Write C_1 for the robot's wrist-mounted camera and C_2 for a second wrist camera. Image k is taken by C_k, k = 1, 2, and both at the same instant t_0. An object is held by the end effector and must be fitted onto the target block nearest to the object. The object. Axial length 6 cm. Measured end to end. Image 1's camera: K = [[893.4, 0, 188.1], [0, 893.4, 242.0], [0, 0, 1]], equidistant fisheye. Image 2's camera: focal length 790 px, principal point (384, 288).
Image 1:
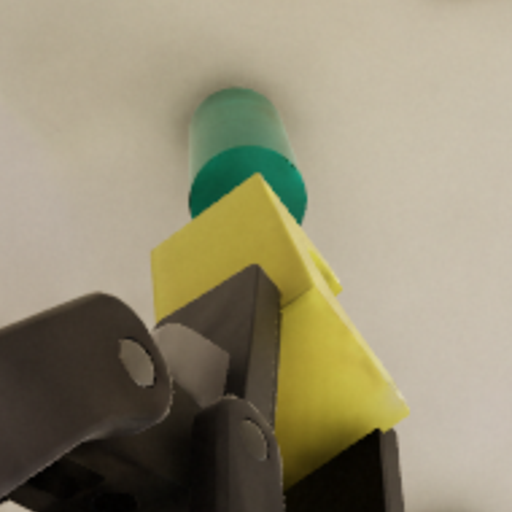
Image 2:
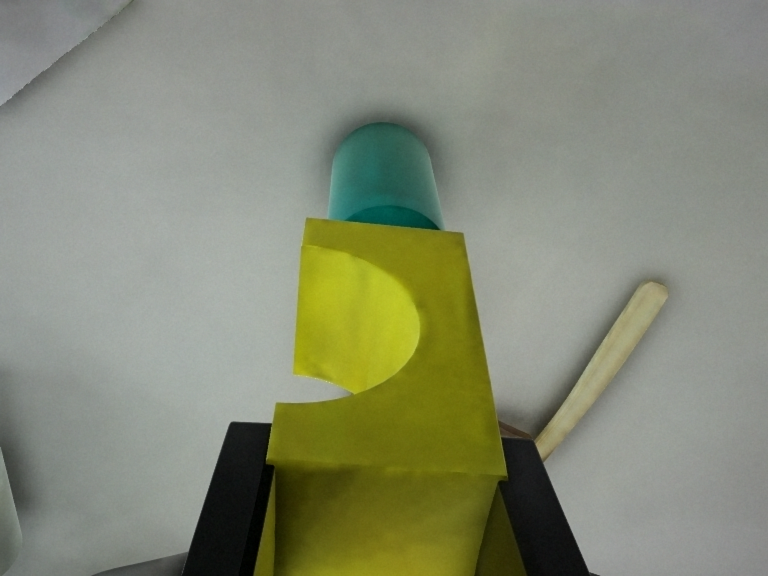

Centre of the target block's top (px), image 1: (248, 203)
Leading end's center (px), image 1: (242, 262)
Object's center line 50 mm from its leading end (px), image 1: (279, 373)
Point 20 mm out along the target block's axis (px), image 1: (253, 235)
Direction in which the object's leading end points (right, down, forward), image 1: [-0.07, -0.35, 0.93]
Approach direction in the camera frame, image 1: [0.01, -0.39, 0.92]
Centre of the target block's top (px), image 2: (387, 265)
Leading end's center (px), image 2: (377, 290)
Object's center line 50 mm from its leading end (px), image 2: (376, 487)
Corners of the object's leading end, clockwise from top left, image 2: (305, 216), (464, 231), (440, 355), (297, 343)
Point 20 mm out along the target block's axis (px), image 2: (391, 312)
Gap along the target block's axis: 2.1 cm
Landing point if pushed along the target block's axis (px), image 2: (374, 242)
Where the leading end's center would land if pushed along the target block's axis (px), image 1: (238, 226)

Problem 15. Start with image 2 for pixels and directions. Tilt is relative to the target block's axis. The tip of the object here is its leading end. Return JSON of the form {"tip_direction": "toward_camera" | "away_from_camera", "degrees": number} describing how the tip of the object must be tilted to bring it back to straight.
{"tip_direction": "away_from_camera", "degrees": 4}

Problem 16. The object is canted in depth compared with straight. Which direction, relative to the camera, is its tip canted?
Toward the camera

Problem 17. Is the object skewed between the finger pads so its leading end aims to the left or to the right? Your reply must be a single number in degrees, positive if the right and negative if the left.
1

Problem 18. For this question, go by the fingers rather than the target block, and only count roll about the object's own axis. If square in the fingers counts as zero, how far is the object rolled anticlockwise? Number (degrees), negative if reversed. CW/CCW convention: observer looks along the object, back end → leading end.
-1

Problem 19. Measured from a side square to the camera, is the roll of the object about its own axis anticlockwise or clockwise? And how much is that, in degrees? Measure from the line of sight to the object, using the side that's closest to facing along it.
Clockwise, 6 deg

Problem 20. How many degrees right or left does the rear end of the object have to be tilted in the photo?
2° right.

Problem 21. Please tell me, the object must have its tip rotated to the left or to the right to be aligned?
To the left.

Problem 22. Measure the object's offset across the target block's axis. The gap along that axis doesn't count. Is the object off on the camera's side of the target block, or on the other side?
the camera's side

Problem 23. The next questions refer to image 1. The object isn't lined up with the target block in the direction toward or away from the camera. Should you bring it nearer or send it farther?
Nearer

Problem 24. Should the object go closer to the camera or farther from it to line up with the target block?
Closer
